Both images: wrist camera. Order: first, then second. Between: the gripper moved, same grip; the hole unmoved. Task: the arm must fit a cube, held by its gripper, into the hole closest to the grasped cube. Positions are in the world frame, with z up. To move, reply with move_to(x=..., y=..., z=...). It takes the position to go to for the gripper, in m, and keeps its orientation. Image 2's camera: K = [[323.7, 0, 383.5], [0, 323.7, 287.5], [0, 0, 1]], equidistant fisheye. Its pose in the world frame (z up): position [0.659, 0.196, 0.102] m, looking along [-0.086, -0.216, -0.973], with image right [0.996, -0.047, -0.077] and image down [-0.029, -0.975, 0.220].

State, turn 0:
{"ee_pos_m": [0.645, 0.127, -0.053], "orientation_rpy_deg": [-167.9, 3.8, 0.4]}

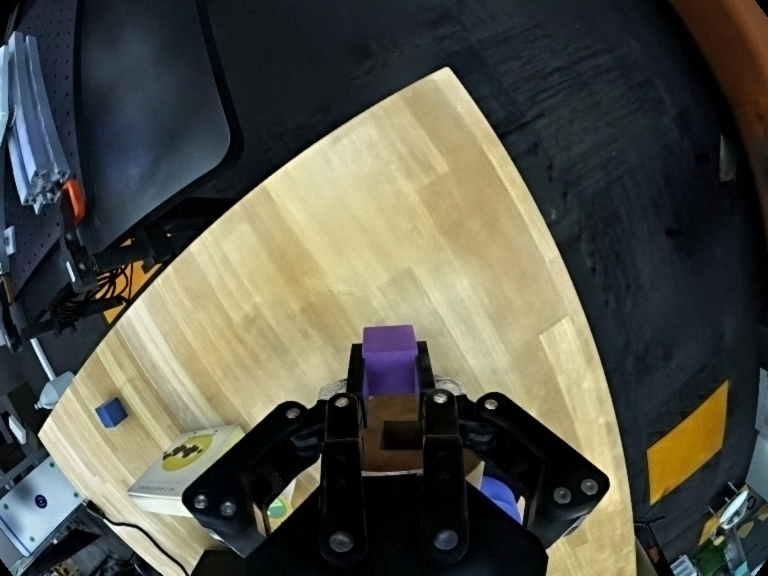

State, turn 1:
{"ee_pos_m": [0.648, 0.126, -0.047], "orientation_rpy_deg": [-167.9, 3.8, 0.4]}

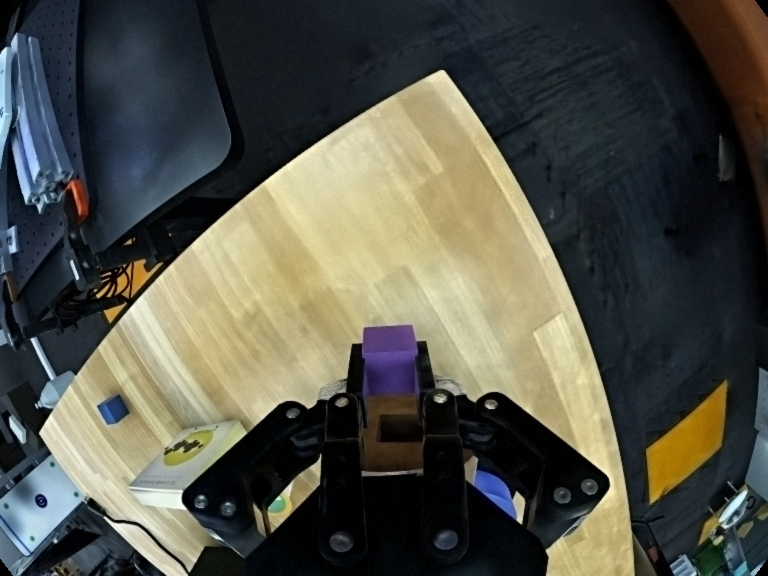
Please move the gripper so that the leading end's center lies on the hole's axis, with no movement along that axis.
move_to(x=0.652, y=0.126, z=-0.051)

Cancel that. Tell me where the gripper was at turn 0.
[0.645, 0.127, -0.053]
